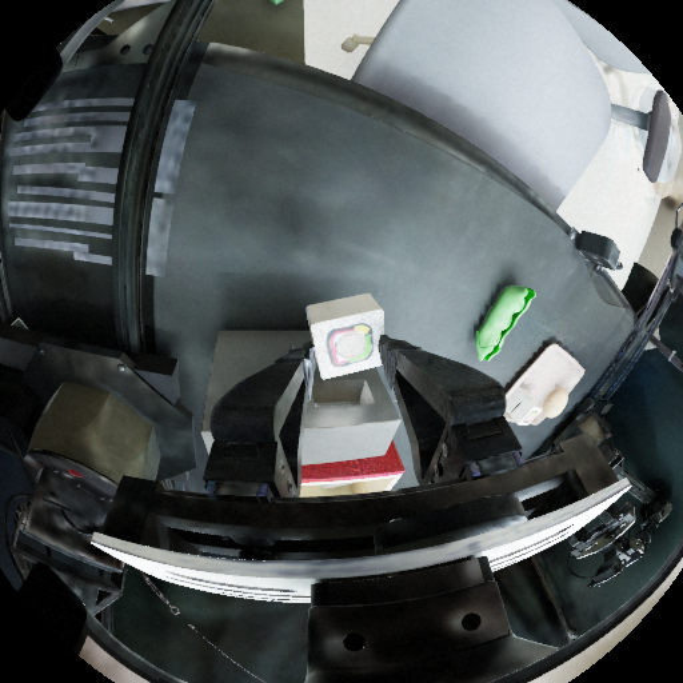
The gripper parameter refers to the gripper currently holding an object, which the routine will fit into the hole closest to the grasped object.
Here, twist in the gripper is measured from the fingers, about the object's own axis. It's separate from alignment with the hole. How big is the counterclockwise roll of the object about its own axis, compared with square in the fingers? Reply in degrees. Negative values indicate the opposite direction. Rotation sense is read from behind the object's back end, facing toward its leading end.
10

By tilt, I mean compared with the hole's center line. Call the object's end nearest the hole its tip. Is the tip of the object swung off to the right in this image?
Yes.

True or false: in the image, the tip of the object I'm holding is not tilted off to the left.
True

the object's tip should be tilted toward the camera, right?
yes

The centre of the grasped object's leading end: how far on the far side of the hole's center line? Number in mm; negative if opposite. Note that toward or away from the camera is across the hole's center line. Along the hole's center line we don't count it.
-0.1

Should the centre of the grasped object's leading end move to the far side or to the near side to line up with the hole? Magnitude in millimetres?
0.1 mm to the far side

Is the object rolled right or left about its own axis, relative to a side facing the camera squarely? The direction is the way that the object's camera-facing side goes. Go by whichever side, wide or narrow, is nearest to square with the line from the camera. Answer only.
right

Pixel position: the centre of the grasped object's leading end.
(349,361)

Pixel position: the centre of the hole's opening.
(342,392)

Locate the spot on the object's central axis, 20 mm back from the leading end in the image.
(346,333)

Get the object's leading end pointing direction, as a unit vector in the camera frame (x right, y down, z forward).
[0.10, 0.81, 0.57]

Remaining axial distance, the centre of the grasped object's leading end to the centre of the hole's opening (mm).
26.1 mm

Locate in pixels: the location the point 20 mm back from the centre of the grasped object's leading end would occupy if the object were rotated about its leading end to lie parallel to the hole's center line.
(355,333)
